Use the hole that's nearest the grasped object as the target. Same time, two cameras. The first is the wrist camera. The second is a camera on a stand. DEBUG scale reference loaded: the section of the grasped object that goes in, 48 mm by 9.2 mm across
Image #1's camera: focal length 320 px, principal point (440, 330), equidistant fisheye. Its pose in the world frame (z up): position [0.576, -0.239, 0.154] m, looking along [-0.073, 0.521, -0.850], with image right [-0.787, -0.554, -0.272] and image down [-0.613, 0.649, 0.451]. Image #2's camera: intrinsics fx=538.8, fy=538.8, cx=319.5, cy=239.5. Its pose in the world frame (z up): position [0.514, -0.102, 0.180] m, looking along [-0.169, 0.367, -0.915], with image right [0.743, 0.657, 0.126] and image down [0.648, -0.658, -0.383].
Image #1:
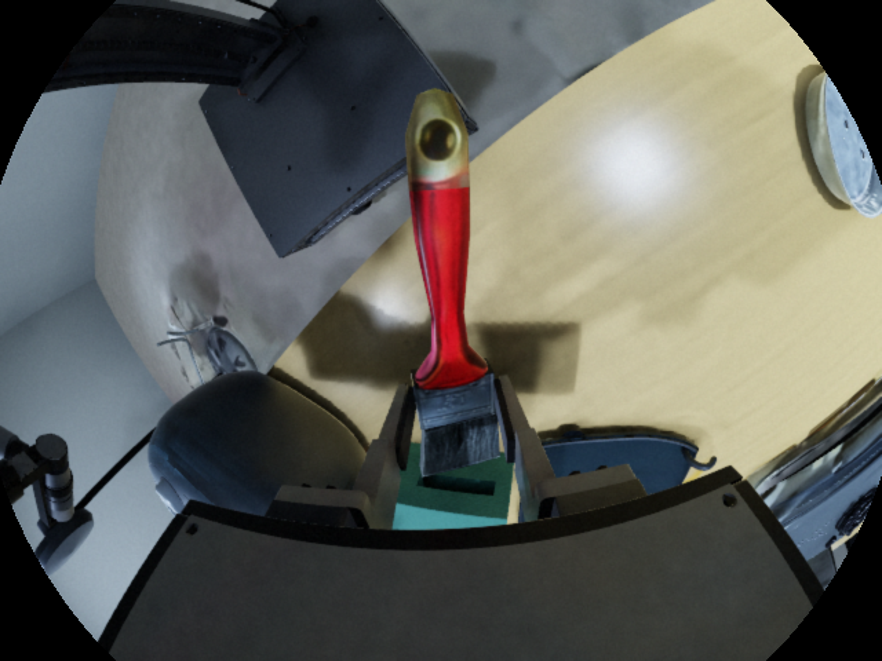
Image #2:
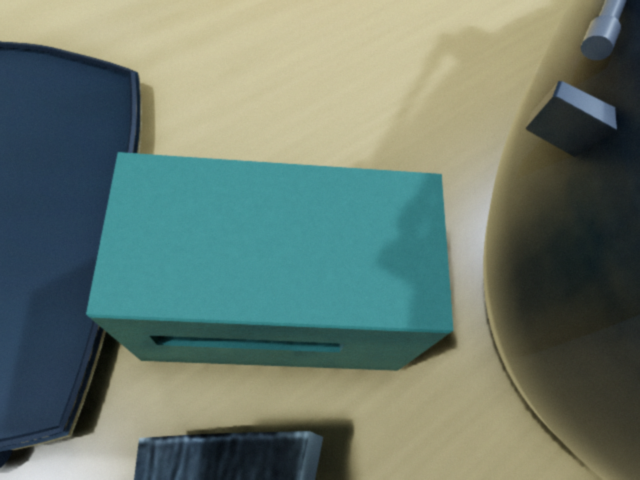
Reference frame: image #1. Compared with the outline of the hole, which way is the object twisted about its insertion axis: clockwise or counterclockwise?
It's twisted counterclockwise.

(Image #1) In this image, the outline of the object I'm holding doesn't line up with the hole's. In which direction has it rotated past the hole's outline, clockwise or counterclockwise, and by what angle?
Counterclockwise, 26.5°.

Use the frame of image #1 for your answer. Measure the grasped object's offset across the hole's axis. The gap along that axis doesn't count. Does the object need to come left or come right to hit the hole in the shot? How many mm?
Left, 3.6 mm

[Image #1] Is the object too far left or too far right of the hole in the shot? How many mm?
Right, 3.6 mm
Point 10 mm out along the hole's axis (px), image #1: (455, 475)
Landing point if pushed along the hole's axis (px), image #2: (236, 344)
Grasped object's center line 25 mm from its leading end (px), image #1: (457, 436)
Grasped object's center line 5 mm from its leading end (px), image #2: (226, 457)
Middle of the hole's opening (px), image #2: (249, 344)
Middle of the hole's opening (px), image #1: (455, 484)

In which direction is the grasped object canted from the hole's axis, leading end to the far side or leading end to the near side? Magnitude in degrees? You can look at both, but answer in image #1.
5.5° to the far side

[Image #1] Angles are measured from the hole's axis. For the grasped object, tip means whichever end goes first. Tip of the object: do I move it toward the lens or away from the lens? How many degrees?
Toward the lens, 5.5°

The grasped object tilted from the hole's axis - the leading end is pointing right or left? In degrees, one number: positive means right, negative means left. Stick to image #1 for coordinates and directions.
0.5
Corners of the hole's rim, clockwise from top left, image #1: (421, 472), (495, 481), (493, 496), (416, 485)
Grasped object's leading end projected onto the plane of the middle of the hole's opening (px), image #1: (461, 484)
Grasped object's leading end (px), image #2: (228, 436)
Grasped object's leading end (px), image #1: (459, 462)
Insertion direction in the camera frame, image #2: [0.02, -0.92, 0.39]
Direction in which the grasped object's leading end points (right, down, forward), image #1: [0.09, 0.84, 0.53]

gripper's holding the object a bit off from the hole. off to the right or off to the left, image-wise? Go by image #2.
to the left

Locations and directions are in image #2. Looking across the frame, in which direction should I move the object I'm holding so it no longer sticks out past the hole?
To the right.

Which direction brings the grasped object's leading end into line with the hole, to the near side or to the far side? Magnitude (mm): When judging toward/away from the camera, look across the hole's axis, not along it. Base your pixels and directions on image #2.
1.1 mm to the near side
